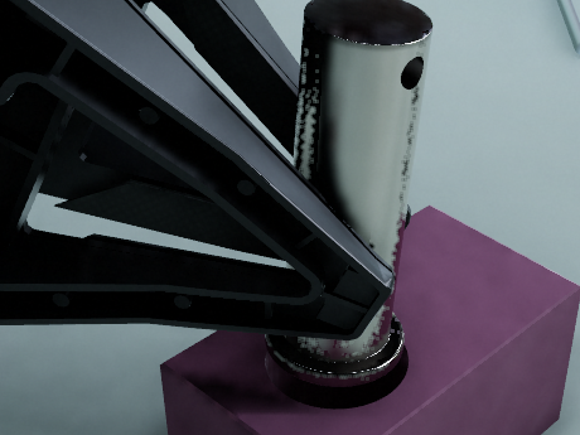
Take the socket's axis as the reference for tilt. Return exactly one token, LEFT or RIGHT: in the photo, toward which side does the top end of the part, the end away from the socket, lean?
RIGHT
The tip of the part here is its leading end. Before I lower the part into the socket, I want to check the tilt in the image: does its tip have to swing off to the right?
Yes
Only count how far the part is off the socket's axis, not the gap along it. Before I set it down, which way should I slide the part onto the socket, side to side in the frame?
Right
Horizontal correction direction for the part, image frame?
right
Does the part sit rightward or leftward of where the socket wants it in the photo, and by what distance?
Leftward, 0.6 mm
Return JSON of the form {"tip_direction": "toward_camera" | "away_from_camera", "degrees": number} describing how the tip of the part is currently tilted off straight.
{"tip_direction": "toward_camera", "degrees": 2}
